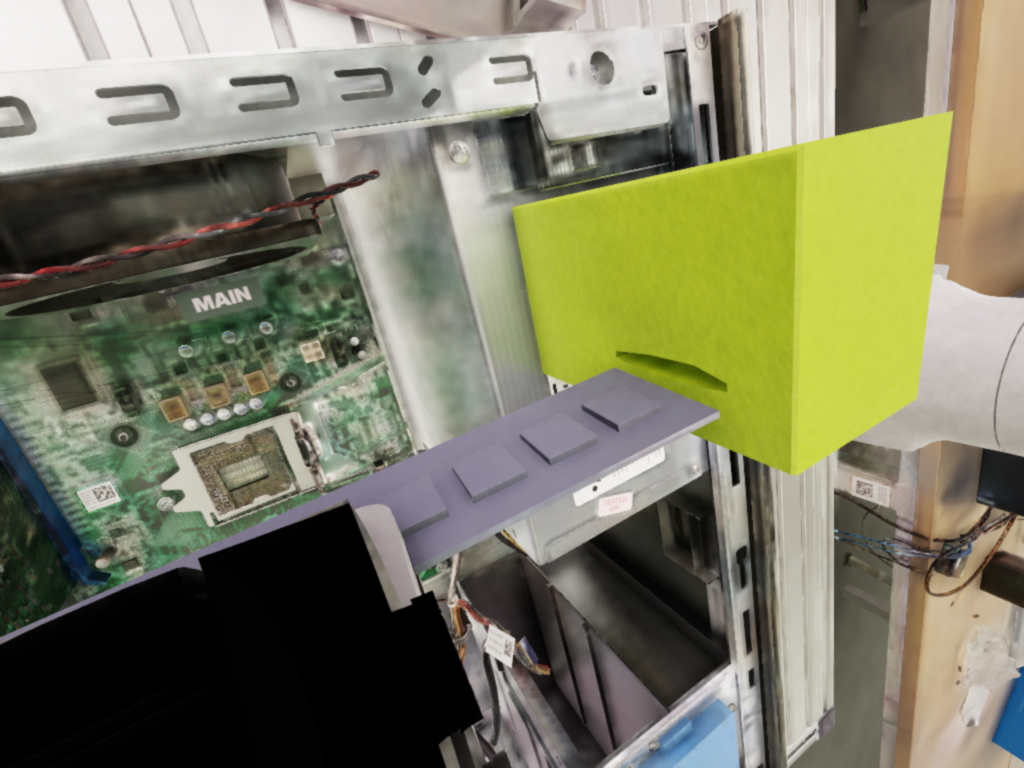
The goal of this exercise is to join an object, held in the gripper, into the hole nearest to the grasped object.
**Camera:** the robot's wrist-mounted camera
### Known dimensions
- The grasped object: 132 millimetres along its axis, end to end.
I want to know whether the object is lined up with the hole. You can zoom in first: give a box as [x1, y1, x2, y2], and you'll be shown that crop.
[370, 140, 890, 660]
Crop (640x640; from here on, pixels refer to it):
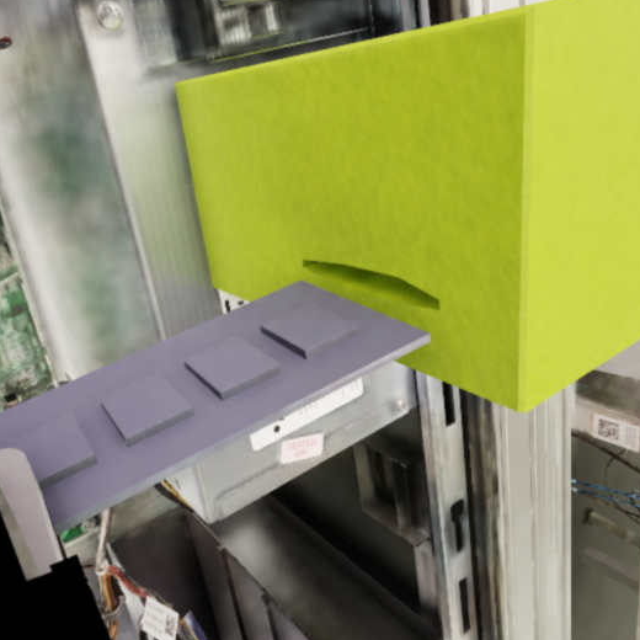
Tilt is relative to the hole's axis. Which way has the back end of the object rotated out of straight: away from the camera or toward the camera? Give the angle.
Away from the camera, 6°
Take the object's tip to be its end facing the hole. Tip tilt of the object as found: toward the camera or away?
As found, the tip is tilted 6° toward the camera.
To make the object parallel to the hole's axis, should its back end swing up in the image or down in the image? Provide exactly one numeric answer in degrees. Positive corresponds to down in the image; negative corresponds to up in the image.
-1
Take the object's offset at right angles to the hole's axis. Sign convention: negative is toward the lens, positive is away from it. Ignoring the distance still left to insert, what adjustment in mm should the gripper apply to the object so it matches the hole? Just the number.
3.1
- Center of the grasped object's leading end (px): (356, 306)
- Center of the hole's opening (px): (361, 280)
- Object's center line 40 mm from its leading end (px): (127, 413)
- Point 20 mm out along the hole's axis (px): (265, 321)
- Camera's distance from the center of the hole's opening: 10.0 cm
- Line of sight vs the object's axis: 57°
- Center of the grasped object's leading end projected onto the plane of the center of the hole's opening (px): (382, 294)
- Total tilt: 6°
